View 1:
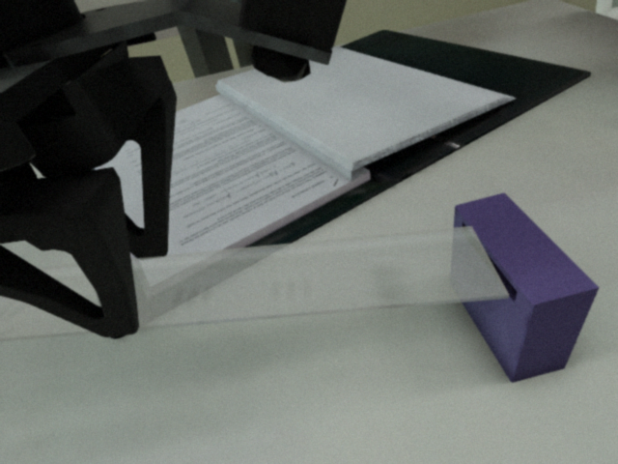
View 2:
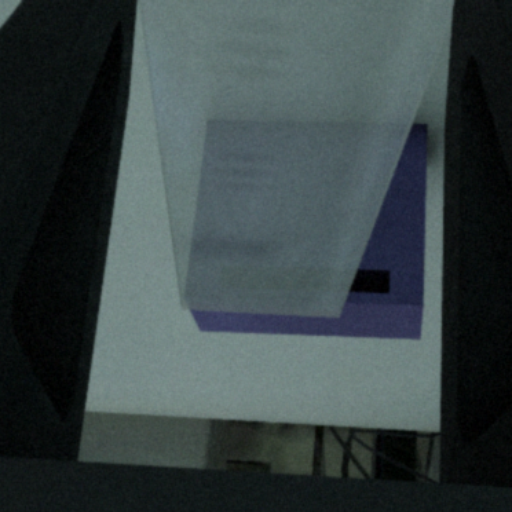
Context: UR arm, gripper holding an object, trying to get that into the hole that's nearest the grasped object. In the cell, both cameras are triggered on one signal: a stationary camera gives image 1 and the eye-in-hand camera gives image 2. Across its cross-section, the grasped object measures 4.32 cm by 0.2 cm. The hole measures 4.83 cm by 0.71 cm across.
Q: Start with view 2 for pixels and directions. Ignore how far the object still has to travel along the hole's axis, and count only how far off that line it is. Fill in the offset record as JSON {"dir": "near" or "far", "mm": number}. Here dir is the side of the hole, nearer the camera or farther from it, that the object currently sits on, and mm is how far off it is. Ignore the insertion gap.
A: {"dir": "near", "mm": 9}
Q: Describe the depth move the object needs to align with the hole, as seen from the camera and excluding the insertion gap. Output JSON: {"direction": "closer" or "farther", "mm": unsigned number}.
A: {"direction": "farther", "mm": 9}
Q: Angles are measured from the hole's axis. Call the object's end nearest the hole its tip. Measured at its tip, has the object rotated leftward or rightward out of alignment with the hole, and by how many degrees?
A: Leftward, 8°
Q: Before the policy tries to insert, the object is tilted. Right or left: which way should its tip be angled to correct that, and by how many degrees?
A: Right, 8 degrees
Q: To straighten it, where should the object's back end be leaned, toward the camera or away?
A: It should be leaned away from the camera.
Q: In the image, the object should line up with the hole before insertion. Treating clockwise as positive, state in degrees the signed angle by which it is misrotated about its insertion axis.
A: -2°
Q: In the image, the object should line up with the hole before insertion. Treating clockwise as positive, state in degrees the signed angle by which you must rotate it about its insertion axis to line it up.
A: +2°
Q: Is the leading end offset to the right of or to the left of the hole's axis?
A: left
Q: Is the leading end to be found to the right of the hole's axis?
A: no
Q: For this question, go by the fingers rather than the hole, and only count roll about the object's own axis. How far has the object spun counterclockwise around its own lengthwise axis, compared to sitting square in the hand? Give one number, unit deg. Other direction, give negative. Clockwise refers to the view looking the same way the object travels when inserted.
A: 1
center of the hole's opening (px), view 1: (486, 258)
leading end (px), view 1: (488, 258)
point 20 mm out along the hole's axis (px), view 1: (445, 269)
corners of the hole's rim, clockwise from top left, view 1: (462, 221), (517, 292), (514, 302), (461, 232)
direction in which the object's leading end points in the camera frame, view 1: [0.99, -0.10, -0.05]
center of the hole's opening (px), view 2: (304, 279)
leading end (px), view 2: (261, 310)
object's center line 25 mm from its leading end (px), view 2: (264, 280)
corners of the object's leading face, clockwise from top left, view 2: (182, 302), (339, 310), (339, 317), (181, 309)
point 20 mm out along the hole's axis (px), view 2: (298, 248)
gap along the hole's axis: 6 mm
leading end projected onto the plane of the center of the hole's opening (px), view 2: (263, 318)
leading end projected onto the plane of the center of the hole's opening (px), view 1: (502, 255)
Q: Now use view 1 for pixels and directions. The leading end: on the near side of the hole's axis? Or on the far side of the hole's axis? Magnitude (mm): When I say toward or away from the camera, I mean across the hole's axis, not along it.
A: 16 mm to the near side
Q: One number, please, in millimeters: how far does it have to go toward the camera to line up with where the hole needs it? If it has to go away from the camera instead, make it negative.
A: -16 mm
